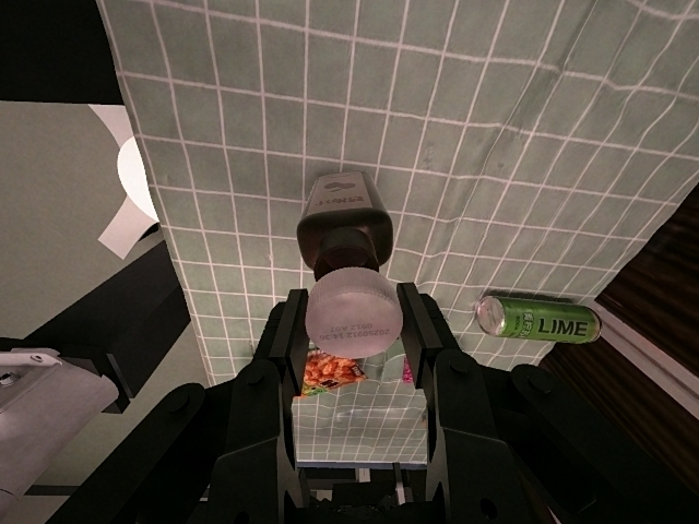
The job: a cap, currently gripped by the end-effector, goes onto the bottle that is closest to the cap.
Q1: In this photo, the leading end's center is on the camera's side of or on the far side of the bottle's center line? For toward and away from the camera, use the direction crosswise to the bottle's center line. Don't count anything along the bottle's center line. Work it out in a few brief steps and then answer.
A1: Leading end at (353, 303), bottle at (346, 273)
Gap along the axis ≈ 18.7 mm
Pushed straight on, it lands at (351, 279)
Its miss has a component of 6.4 px away from the camera
Scale that way ≈ 1.53 px/mm
Offset = 6.4 / 1.53 = 4.2 mm
=> Far side
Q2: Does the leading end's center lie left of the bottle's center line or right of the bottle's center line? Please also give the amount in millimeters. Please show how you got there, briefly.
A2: Leading end at (353, 303), bottle at (346, 273)
Gap along the axis ≈ 18.7 mm
Pushed straight on, it lands at (351, 279)
Its miss has a component of 4.9 px right
Scale that way ≈ 1.88 px/mm
Offset = 4.9 / 1.88 = 2.6 mm
=> Right, 2.6 mm
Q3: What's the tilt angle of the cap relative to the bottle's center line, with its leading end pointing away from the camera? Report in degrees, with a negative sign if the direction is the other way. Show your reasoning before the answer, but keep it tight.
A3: If it were straight, the cap would be seen about 42° from end-on
It's seen about 42° from end-on
Its back end leans 42 - 42 = 0°
=> 0
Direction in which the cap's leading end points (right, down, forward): [-0.02, -0.53, 0.85]
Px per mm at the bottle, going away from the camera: 1.6
